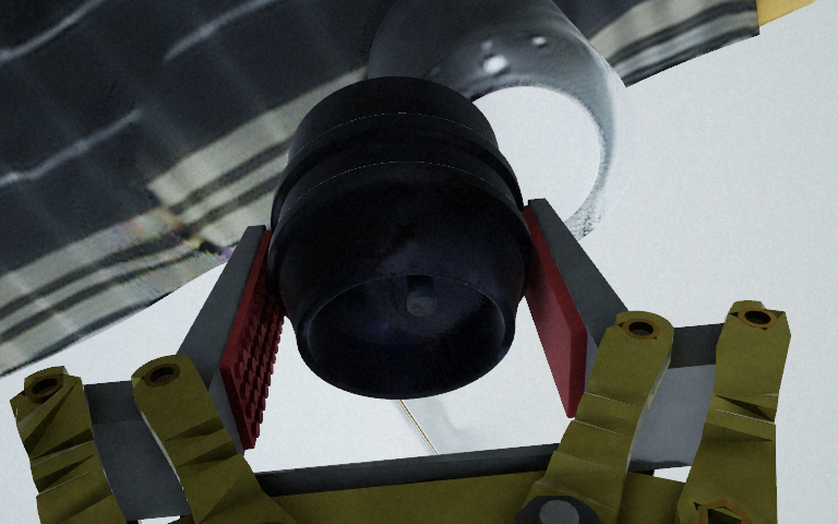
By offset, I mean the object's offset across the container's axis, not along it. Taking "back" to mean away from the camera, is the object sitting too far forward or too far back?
too far forward

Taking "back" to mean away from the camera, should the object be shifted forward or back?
back

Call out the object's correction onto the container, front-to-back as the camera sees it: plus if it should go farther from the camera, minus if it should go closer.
+13.5 mm

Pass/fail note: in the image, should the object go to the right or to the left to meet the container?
To the right

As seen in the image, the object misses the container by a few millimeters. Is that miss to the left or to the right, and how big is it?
To the left, 34.8 mm

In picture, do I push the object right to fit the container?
Yes

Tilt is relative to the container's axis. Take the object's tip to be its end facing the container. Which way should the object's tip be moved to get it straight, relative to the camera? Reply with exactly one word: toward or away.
away

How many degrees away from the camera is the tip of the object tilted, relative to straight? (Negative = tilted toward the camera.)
-13°
